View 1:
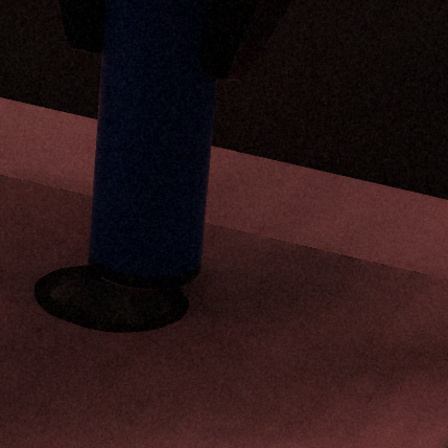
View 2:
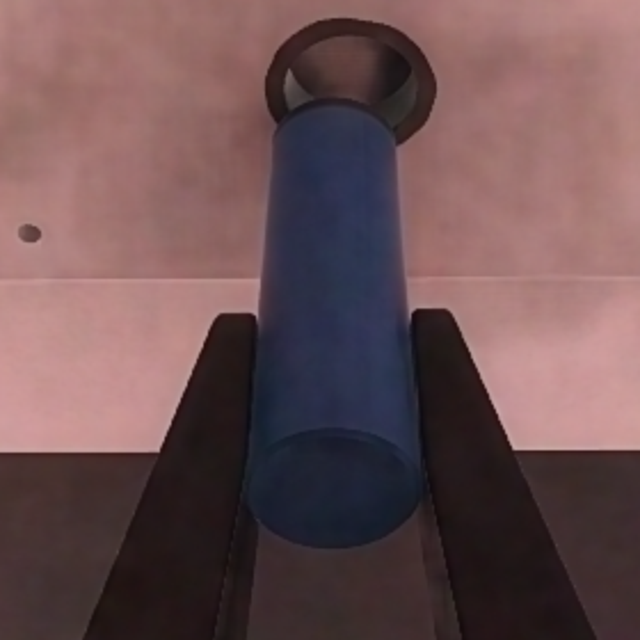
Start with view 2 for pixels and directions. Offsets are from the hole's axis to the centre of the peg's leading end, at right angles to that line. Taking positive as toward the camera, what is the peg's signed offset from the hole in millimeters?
-7 mm

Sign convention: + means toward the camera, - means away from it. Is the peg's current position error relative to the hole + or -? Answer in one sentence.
The error is -.

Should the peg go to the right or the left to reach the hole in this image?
The right
